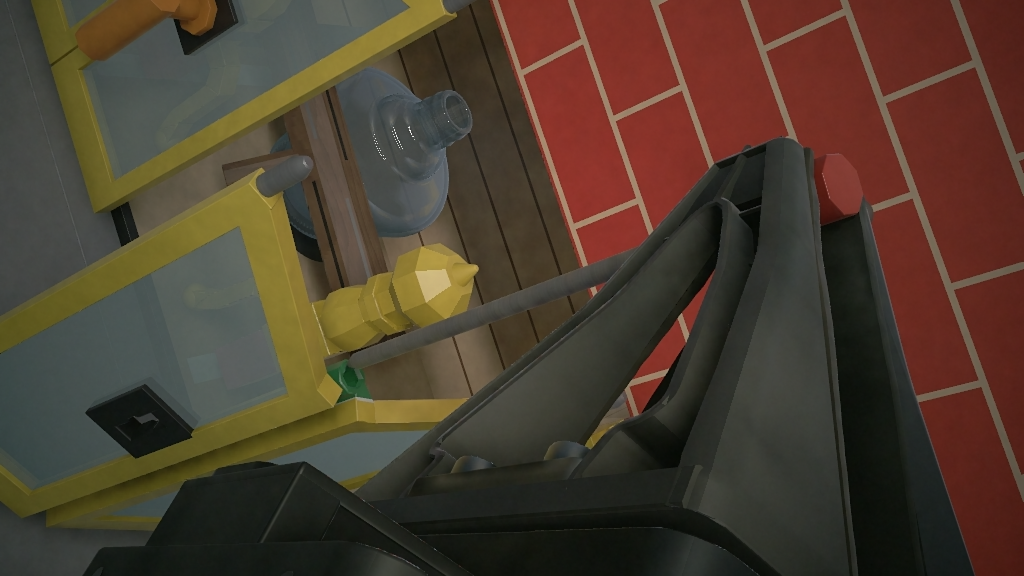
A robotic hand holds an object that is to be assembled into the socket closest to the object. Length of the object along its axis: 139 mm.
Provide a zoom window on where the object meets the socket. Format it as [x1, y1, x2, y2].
[290, 280, 440, 430]
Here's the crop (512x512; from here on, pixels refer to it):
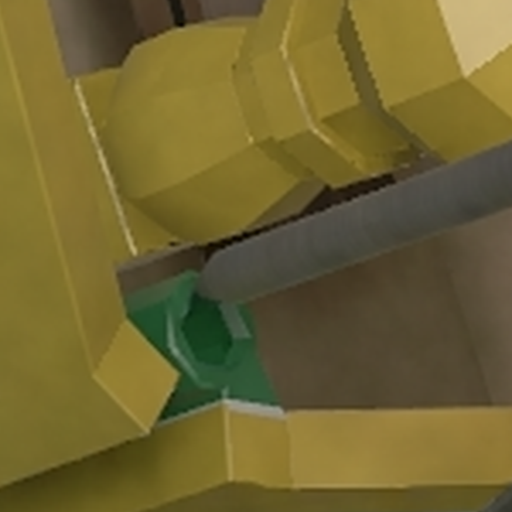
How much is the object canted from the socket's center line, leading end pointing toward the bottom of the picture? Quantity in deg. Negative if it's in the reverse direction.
0
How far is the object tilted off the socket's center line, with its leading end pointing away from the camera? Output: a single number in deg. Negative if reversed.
+16
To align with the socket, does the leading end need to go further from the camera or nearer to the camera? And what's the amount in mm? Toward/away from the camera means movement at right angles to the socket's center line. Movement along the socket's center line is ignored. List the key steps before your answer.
Leading end at (203, 286), socket at (214, 331)
Gap along the axis ≈ 1.9 mm
Pushed straight in, it lands at (184, 293)
Its miss has a component of 15.0 px nearer to the camera
Scale that way ≈ 9.63 px/mm
Offset = 15.0 / 9.63 = 1.6 mm
So: 1.6 mm further
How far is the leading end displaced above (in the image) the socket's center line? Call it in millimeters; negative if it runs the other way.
+3.2
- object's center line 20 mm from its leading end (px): (354, 231)
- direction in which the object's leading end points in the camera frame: [-0.62, 0.24, 0.75]
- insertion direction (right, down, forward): [-0.79, 0.30, 0.54]
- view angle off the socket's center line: 48°
